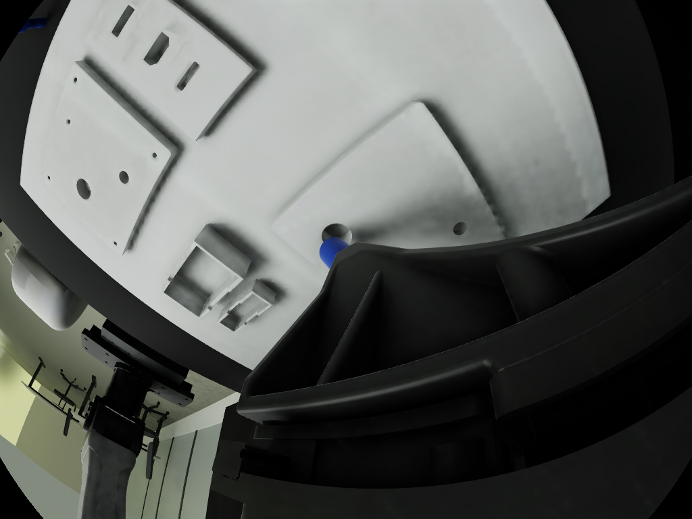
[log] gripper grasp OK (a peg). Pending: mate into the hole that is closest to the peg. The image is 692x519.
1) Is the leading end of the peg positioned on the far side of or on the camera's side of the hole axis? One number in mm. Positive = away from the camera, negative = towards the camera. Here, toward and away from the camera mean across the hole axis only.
1.6

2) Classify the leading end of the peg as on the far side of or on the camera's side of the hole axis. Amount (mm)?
1.6 mm to the far side

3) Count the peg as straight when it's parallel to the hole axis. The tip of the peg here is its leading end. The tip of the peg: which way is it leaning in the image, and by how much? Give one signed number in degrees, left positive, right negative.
19°

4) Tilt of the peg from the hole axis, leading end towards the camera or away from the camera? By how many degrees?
18 deg away

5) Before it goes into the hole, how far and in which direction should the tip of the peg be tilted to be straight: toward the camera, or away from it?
18° toward the camera
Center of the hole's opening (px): (336, 236)
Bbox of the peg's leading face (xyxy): [319, 236, 346, 265]
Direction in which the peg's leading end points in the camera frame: [-0.35, -0.31, 0.88]
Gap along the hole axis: 12.3 mm
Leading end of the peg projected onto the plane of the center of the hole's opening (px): (333, 238)
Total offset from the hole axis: 2.3 mm
